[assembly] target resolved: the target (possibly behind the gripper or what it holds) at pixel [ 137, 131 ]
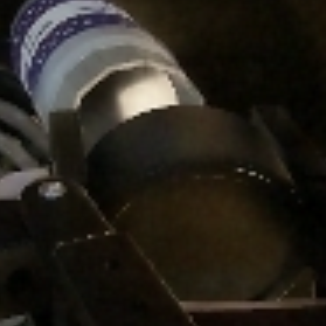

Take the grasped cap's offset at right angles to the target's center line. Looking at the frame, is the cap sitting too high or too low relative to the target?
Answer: Too low

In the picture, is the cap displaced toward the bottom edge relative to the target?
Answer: Yes

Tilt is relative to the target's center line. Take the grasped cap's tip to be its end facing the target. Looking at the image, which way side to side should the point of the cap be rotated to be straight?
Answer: Left

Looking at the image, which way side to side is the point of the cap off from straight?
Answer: Right

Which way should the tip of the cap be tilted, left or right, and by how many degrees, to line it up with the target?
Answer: Left, 8 degrees

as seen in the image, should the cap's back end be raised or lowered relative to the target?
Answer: it should be raised.

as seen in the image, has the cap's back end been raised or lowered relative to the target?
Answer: it's been lowered.
